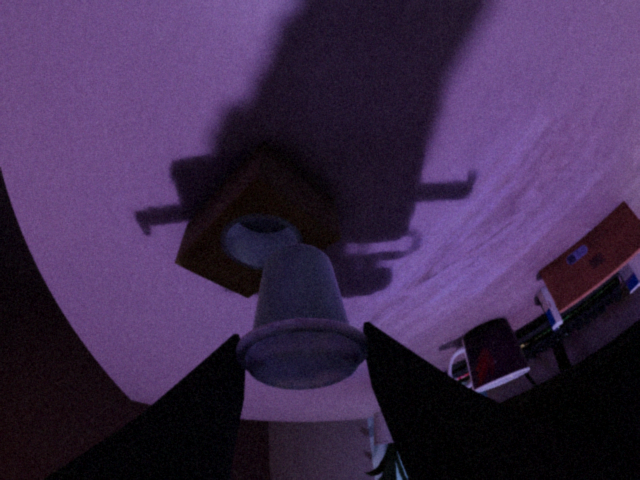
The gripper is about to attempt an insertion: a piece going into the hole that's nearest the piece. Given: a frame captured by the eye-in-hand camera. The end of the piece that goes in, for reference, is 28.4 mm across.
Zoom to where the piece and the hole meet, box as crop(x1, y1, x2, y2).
crop(150, 110, 470, 430)
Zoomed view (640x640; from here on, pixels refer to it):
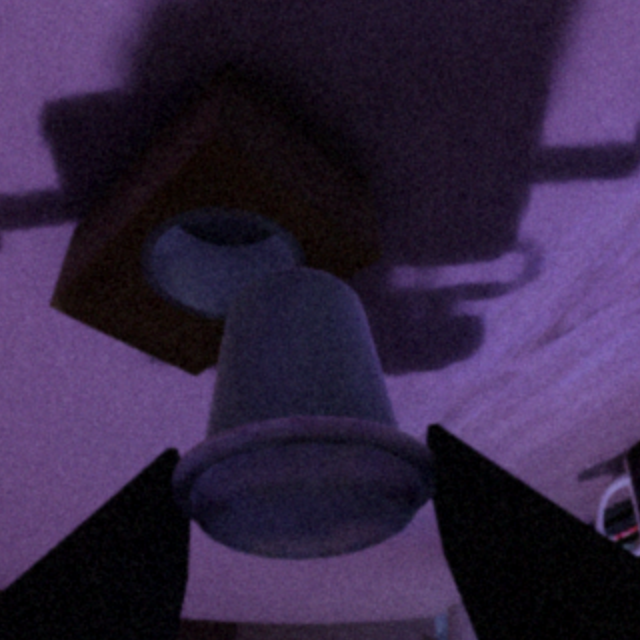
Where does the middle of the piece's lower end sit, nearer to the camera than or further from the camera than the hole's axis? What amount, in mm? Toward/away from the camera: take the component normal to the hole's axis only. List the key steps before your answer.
Leading end at (295, 313), hole at (222, 269)
Gap along the axis ≈ 17.4 mm
Pushed straight in, it lands at (293, 245)
Its miss has a component of 26.1 px nearer to the camera
Scale that way ≈ 3.26 px/mm
Offset = 26.1 / 3.26 = 8.0 mm
Answer: 8.0 mm nearer
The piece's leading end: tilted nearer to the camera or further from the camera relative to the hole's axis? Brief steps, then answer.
Leading end at (295, 313)
30 mm back along its center line: (303, 457)
If it were straight, that would be at (301, 467)
The difference has a component of 8.8 px nearer to the camera
At about 2.46 px/mm, that's 8.8 / 2.46 = 3.6 mm
Its back end leans asin(3.6 / 30) = 7° that way, so its leading end points further from the camera
Answer: Further
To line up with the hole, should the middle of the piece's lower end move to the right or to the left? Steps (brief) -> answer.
Leading end at (295, 313), hole at (222, 269)
Gap along the axis ≈ 17.4 mm
Pushed straight in, it lands at (293, 245)
Its miss has a component of 69.6 px to the right
Scale that way ≈ 4.77 px/mm
Offset = 69.6 / 4.77 = 14.6 mm
Answer: Left
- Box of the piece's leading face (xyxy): [228, 263, 361, 356]
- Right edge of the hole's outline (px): (295, 272)
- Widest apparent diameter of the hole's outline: 144 px
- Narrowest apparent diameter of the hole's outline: 96 px
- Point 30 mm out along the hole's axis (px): (214, 393)
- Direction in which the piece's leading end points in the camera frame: [-0.09, -0.65, 0.76]
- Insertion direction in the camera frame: [-0.08, -0.73, 0.67]
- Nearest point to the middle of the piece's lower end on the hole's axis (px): (217, 336)
